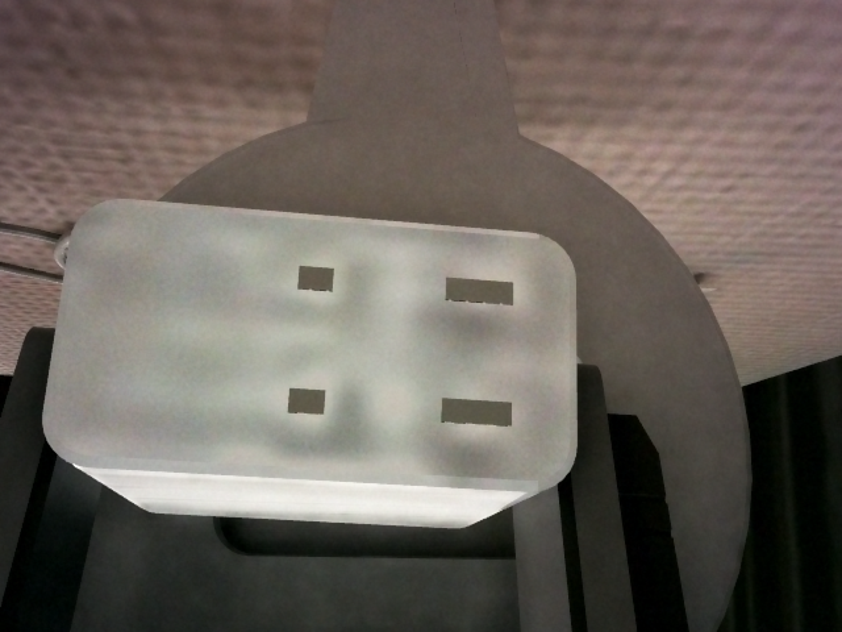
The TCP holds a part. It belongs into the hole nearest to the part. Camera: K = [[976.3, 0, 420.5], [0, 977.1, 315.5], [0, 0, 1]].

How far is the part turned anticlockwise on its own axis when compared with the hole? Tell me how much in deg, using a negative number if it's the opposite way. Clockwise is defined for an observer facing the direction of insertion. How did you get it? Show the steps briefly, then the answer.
Across its leading end, its midline runs from (135, 416) to (488, 437)
Matched to the hole, that would run from (134, 421) to (488, 432)
So it's rolled about 2° clockwise
=> -2

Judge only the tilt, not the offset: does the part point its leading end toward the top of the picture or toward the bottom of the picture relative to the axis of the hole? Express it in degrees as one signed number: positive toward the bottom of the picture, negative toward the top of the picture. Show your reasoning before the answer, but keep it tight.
Leading end at (315, 427)
30 mm back along its center line: (319, 383)
If it were straight, that would be at (315, 402)
The difference has a component of 20.0 px toward the top of the picture
At about 8.43 px/mm, that's 20.0 / 8.43 = 2.4 mm
Its rear end leans asin(2.4 / 30) = 5° that way, so its leading end points toward the bottom of the picture
=> +5

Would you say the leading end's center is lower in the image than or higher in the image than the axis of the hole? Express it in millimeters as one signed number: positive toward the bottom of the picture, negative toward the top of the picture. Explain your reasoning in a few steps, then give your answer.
Leading end at (315, 427), hole at (407, 446)
Gap along the axis ≈ 5.8 mm
Pushed straight in, it lands at (315, 430)
Its miss has a component of 15.4 px toward the top of the picture
Scale that way ≈ 6.53 px/mm
Offset = 15.4 / 6.53 = 2.4 mm
=> -2.4

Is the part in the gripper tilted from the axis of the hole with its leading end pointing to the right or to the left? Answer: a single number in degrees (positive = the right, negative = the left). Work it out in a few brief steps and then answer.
Leading end at (315, 427)
30 mm back along its center line: (319, 383)
If it were straight, that would be at (315, 402)
The difference has a component of 3.3 px to the right
At about 8.52 px/mm, that's 3.3 / 8.52 = 0.4 mm
Its rear end leans asin(0.4 / 30) = 1° that way, so its leading end points to the left
=> -1
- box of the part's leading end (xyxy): [123, 325, 490, 530]
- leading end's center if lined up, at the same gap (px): (411, 444)
